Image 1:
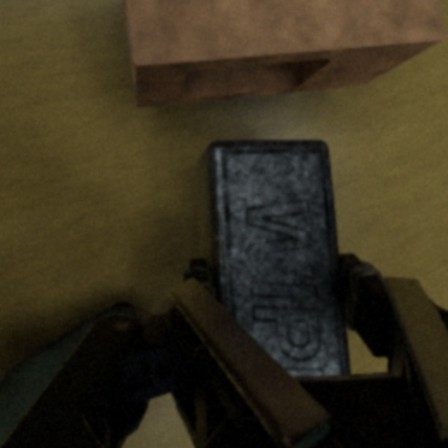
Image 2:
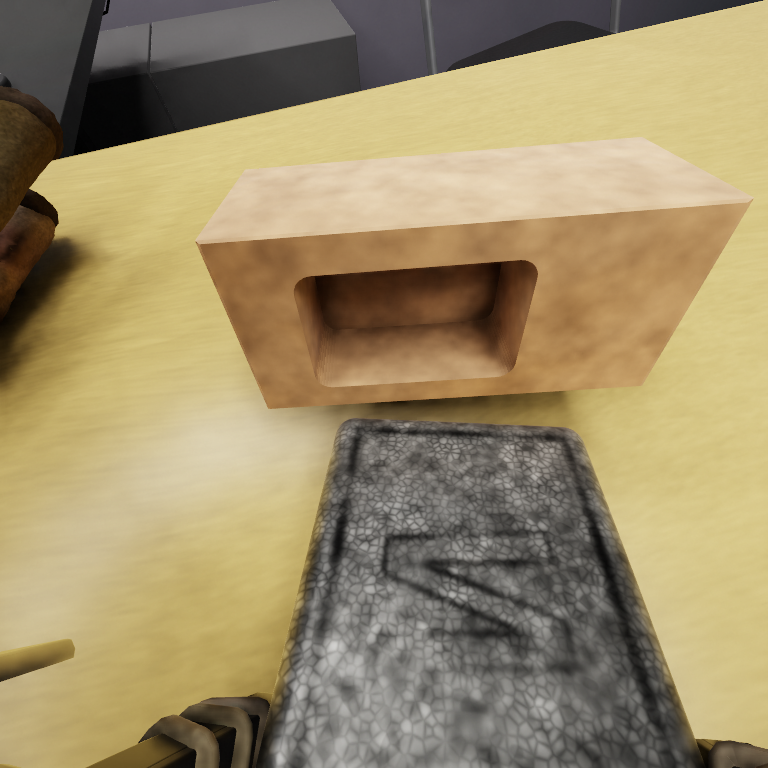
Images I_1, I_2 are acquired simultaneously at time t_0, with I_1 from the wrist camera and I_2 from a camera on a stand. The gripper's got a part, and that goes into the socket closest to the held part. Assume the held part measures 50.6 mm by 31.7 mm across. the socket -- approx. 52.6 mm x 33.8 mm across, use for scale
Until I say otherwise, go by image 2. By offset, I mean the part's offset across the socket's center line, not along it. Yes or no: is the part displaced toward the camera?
No
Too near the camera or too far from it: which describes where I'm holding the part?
Too far from it.
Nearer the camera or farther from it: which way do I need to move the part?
Nearer the camera.
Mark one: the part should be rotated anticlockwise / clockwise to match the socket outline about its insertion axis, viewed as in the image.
anticlockwise
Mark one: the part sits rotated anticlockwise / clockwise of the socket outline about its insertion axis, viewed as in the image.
clockwise
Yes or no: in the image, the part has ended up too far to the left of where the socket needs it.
No
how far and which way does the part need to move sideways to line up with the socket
3.7 mm left
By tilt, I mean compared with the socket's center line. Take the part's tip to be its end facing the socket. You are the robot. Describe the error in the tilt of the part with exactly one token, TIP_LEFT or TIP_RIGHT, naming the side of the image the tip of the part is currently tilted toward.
TIP_RIGHT
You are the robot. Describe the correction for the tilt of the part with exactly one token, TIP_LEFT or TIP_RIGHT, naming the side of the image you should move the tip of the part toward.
TIP_LEFT
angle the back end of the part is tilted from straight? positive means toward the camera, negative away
+5°
